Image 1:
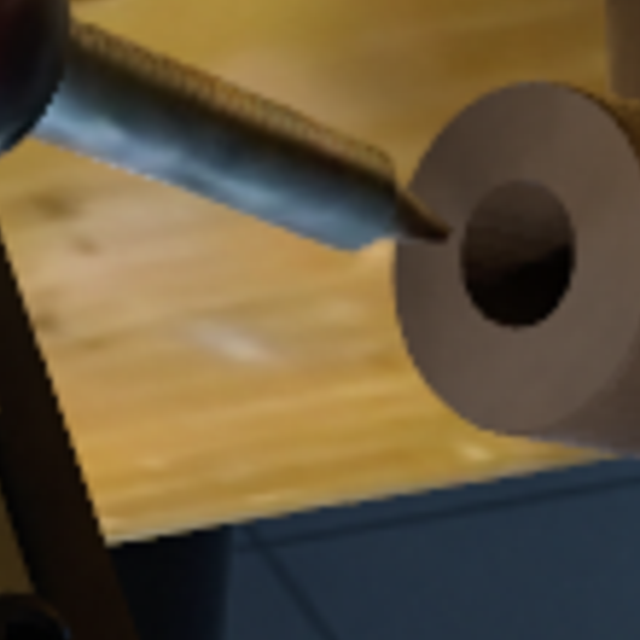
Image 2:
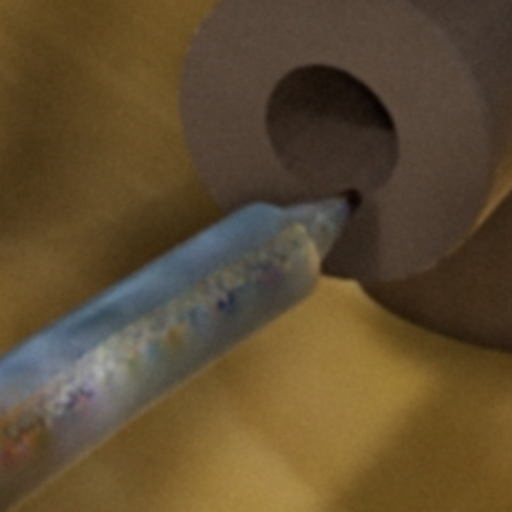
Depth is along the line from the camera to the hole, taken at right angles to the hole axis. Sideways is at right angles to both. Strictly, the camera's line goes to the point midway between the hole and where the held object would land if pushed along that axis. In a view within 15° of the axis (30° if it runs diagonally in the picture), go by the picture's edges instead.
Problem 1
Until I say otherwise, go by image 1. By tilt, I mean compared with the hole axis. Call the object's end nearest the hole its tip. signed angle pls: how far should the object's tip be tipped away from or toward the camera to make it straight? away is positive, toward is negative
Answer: -4.8°

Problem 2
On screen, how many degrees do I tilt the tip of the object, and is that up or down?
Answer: 6.4°, up

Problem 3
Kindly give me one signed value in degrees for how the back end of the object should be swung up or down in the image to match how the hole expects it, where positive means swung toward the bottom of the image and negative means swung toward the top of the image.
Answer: +6.4°

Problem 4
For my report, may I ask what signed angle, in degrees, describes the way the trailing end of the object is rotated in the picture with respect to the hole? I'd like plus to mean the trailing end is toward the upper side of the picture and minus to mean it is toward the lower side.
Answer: +6.4°

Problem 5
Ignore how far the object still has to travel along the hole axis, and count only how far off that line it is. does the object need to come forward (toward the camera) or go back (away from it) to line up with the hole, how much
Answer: forward, 3.9 mm
